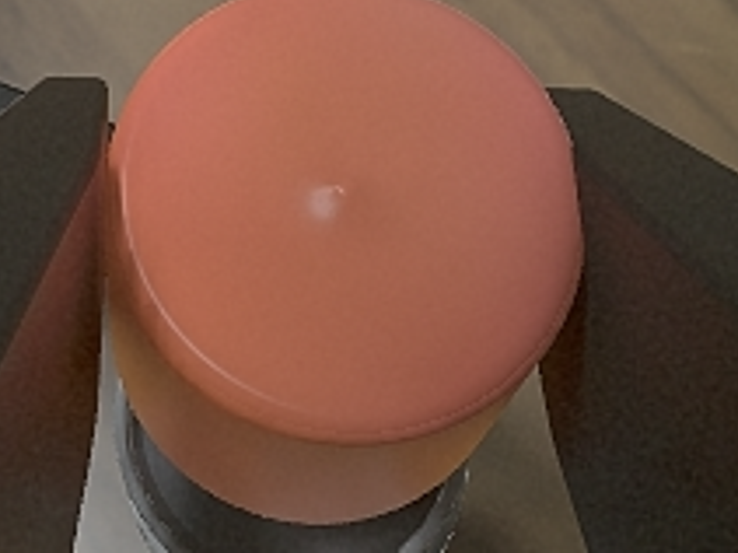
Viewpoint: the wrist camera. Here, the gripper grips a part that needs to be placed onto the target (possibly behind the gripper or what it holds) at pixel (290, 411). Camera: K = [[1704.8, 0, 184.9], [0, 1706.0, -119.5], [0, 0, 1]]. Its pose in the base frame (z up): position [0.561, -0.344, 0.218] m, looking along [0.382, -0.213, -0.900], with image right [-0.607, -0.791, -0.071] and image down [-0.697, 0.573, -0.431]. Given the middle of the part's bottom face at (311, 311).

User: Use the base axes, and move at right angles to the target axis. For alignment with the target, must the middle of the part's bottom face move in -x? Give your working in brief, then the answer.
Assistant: Move right ≈ -1.6 mm, along [-0.61, -0.79, 0.00]
Move down in the image ≈ 5.9 mm, along [-0.79, 0.61, 0.00]
x: -1.6 × -0.61 + 5.9 × -0.79 = -3.7 mm
Answer: Yes
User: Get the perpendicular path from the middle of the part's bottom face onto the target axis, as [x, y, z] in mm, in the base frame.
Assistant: [-3.7, 4.9, 0.0]
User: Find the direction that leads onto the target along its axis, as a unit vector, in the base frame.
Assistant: [0.00, 0.00, -1.00]
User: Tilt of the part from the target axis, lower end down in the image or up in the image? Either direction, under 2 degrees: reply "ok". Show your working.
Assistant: Lower end at (311, 311)
20 mm back along its center line: (338, 216)
If it were straight, that would be at (309, 239)
The difference has a component of 22.9 px up in the image
At about 17.29 px/mm, that's 22.9 / 17.29 = 1.3 mm
Its upper end leans asin(1.3 / 20) = 4° that way, so its lower end points down in the image
Answer: Down
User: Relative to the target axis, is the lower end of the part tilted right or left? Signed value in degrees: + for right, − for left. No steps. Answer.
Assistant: -5
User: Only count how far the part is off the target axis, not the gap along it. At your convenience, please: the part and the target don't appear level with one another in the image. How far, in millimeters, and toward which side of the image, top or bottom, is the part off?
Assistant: Toward the top, 5.9 mm
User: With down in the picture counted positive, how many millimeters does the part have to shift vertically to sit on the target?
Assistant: 5.9 mm
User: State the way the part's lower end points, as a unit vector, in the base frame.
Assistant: [0.00, 0.11, -0.99]
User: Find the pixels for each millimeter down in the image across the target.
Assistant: 15.1
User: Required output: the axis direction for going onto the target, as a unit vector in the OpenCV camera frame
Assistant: [0.07, 0.43, 0.90]
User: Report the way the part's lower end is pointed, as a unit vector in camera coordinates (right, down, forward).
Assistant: [-0.01, 0.49, 0.87]
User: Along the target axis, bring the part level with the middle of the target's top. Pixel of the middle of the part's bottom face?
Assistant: (311, 323)
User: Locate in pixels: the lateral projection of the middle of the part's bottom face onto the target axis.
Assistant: (289, 401)
